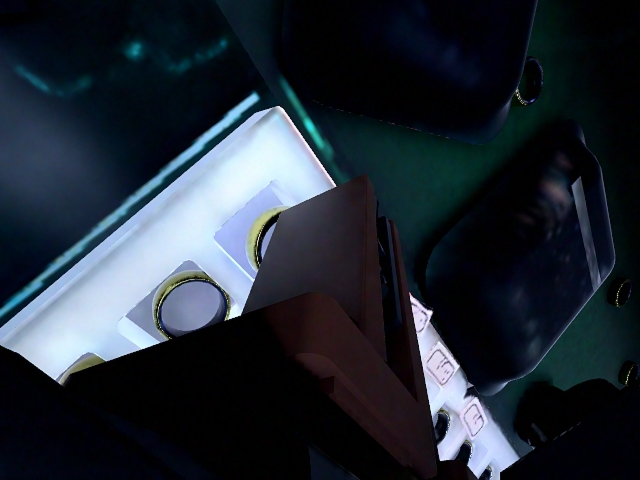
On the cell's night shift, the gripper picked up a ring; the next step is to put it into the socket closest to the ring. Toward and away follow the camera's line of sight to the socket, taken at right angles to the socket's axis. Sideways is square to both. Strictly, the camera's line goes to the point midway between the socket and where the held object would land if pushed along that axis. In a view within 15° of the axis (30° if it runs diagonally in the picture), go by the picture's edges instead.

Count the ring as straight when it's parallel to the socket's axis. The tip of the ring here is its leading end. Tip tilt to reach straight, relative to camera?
5° away from the camera.
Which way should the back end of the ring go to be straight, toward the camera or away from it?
Toward the camera, by 5°.
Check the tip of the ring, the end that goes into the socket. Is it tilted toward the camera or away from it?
Toward the camera
